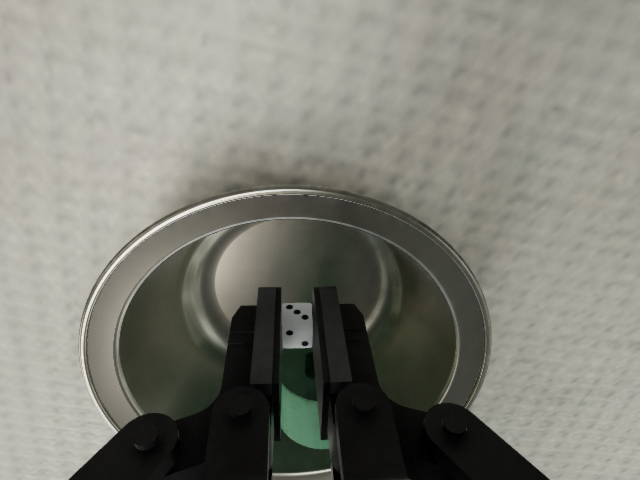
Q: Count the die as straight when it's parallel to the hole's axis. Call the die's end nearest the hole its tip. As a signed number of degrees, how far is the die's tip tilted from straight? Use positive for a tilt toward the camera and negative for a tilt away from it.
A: -5°
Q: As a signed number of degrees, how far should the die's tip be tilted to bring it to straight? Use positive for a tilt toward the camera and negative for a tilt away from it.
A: +5°
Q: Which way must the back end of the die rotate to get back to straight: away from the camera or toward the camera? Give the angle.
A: Away from the camera, 5°
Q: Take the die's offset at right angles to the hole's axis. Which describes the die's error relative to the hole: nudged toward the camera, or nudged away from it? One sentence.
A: It's nudged toward the camera.
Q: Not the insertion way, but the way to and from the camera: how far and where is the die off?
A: 3 mm too close to the camera
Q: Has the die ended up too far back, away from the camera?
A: No
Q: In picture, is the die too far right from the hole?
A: No
